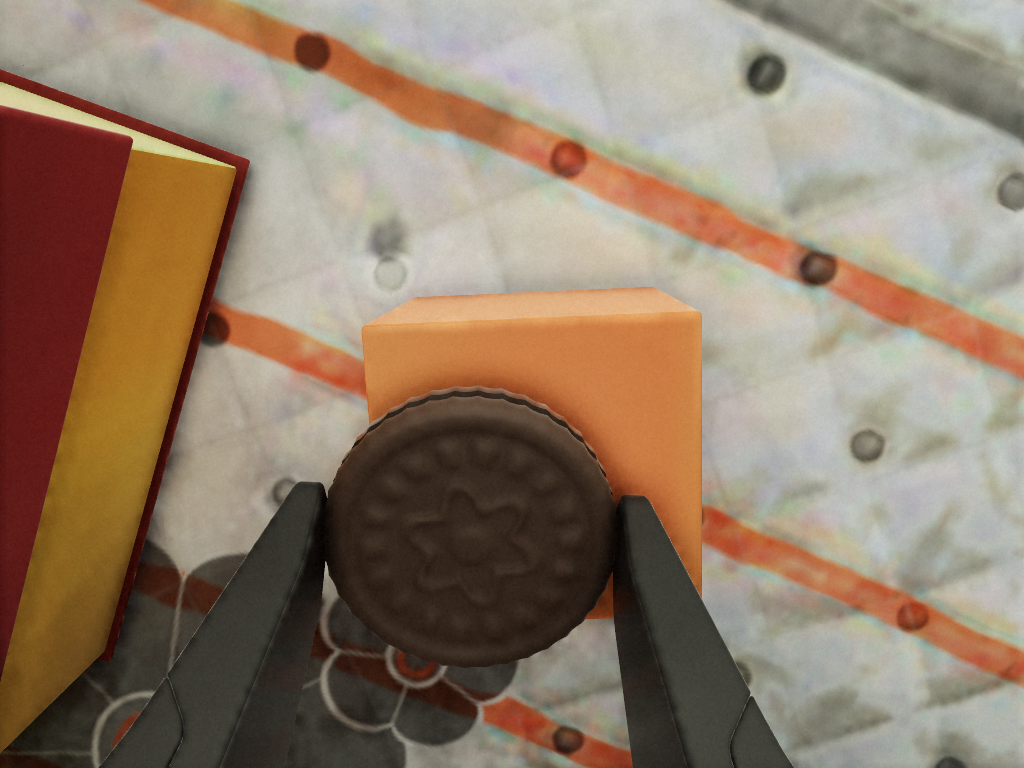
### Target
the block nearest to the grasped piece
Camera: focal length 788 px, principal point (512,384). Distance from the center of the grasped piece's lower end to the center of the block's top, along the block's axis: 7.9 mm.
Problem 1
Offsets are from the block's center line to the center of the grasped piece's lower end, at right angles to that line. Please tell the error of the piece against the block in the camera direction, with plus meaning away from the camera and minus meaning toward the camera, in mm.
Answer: +6 mm

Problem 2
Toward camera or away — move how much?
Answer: 6 mm toward the camera.

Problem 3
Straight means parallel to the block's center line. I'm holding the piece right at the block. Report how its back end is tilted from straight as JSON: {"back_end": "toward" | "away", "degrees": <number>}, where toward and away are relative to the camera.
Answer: {"back_end": "away", "degrees": 5}

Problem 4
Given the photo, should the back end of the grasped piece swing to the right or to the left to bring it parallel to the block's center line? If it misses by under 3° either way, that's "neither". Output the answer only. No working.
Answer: Left

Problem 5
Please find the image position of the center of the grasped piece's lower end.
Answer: (472,517)

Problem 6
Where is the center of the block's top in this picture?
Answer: (536,476)

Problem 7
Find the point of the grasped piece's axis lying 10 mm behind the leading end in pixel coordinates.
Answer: (470,546)

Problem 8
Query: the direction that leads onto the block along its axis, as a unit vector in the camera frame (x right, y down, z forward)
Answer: [0.04, -0.20, 0.98]

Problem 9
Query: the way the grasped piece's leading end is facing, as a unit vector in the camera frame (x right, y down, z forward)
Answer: [-0.02, -0.29, 0.96]

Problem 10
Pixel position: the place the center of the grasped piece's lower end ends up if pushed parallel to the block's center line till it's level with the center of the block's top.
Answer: (476,501)

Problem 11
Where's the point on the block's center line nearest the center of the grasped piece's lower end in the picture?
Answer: (536,491)
